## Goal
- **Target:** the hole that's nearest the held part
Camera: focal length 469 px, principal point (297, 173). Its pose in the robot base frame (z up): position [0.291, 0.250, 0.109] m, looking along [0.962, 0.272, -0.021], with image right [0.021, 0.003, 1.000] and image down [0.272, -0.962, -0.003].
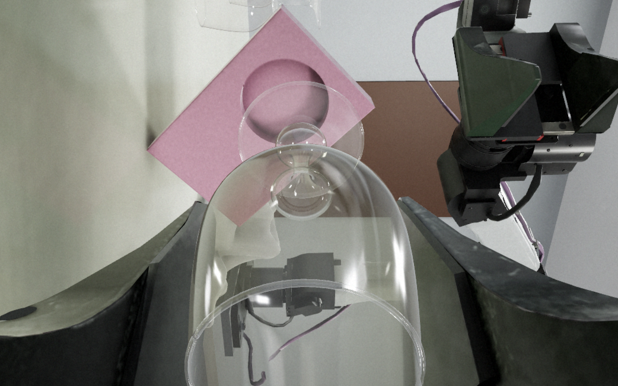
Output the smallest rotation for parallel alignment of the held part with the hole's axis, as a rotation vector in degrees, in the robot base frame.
[1, -1, -1]
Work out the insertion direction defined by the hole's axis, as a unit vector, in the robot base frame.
[0.75, 0.66, 0.00]
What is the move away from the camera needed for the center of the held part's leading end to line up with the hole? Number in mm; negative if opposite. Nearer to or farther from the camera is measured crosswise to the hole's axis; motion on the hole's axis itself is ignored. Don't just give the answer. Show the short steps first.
Leading end at (300, 141), hole at (284, 103)
Gap along the axis ≈ 96.7 mm
Pushed straight in, it lands at (302, 85)
Its miss has a component of 20.0 px toward the camera
Scale that way ≈ 1.53 px/mm
Offset = 20.0 / 1.53 = 13.1 mm
So: 13.1
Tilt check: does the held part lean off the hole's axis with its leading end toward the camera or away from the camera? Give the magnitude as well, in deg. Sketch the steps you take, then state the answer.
If it were straight, the held part would be seen about 22° from end-on
It's seen about 23° from end-on
Its back end leans 23 - 22 = 1° away from the camera, so its leading end points toward the camera
So: toward, 1 degree
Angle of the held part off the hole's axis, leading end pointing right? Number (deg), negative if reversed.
-1
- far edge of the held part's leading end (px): (295, 196)
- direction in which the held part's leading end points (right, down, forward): [0.00, -0.45, 0.89]
